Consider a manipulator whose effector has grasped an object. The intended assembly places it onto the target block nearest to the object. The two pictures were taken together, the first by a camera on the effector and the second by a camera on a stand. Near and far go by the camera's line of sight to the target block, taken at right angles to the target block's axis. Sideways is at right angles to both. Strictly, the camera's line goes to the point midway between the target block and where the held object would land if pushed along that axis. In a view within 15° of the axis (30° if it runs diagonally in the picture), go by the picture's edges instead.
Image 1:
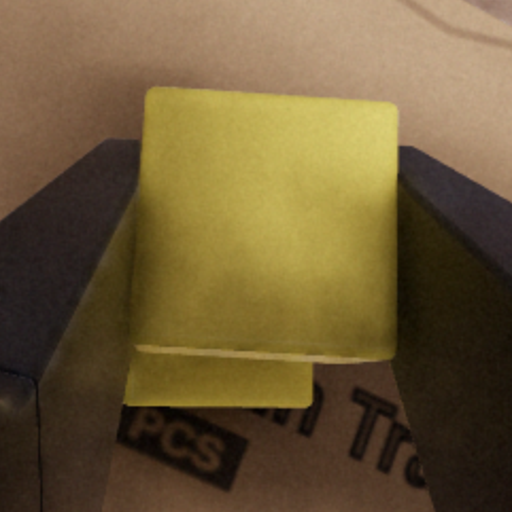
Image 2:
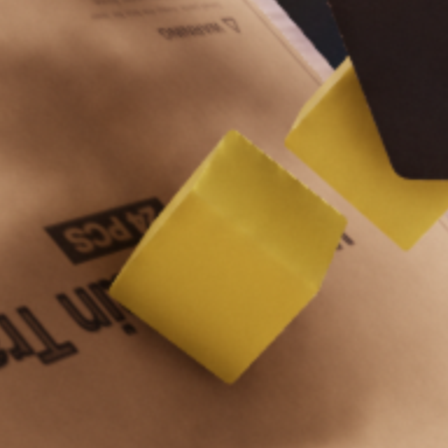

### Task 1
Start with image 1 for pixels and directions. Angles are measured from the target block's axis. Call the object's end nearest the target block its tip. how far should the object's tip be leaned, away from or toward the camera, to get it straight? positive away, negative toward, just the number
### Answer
-12°

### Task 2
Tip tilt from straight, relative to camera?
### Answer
12° away from the camera.

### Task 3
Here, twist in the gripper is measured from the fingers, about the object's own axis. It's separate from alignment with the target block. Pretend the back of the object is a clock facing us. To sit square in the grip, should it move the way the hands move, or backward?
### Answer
It should move backward, 2°.

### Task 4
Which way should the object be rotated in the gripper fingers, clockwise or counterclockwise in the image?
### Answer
Counterclockwise

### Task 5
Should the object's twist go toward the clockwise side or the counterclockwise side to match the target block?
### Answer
counterclockwise

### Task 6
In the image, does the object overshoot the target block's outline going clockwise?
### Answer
Yes.

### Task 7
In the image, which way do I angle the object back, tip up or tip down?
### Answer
Tip up

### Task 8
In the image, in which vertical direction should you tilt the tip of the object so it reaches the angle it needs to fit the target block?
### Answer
Up
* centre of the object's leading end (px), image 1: [245, 250]
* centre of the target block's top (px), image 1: [223, 306]
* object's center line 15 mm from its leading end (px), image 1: [258, 232]
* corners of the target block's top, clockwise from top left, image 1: [131, 204], [316, 214], [316, 409], [123, 407]
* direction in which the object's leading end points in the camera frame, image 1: [-0.04, 0.26, 0.97]
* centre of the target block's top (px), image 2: [275, 205]
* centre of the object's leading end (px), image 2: [350, 179]
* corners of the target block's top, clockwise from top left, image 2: [232, 124], [351, 219], [320, 291], [190, 189]
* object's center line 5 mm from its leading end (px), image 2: [371, 157]
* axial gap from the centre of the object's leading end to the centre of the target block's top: 11.7 mm
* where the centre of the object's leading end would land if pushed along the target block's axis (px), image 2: [307, 227]
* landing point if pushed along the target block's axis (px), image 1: [219, 256]

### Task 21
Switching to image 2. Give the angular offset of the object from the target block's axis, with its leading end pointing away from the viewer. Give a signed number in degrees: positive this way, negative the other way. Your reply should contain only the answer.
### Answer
-12

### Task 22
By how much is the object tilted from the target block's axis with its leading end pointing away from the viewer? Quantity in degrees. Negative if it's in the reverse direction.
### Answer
-12

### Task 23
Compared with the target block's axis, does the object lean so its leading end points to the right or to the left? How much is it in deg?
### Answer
1° left
